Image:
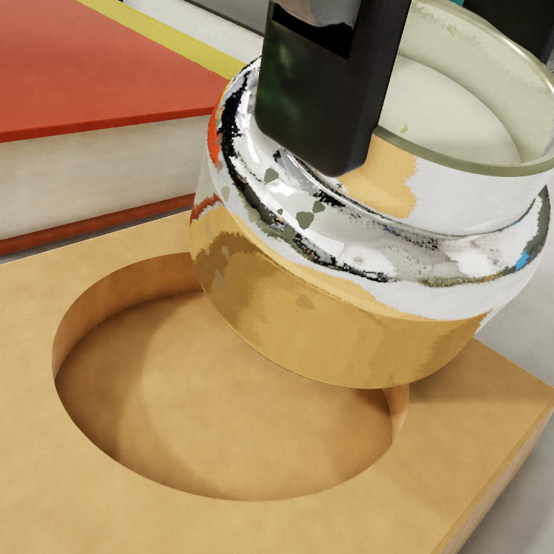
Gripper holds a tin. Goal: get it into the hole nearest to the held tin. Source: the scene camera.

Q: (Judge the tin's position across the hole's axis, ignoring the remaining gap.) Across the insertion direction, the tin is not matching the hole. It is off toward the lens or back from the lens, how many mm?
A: Back from the lens, 24.0 mm.

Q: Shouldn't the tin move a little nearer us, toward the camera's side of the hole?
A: Yes

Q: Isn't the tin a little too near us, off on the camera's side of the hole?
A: No

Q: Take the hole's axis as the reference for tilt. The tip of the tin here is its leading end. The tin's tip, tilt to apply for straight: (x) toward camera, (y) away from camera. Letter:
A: x

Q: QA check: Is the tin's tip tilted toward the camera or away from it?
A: The tip is tilted 18° away from the camera.

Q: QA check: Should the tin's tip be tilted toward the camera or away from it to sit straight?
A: The tip should be tilted 18° toward the camera.

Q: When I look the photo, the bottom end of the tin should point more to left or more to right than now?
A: right

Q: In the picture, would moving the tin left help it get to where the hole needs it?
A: Yes
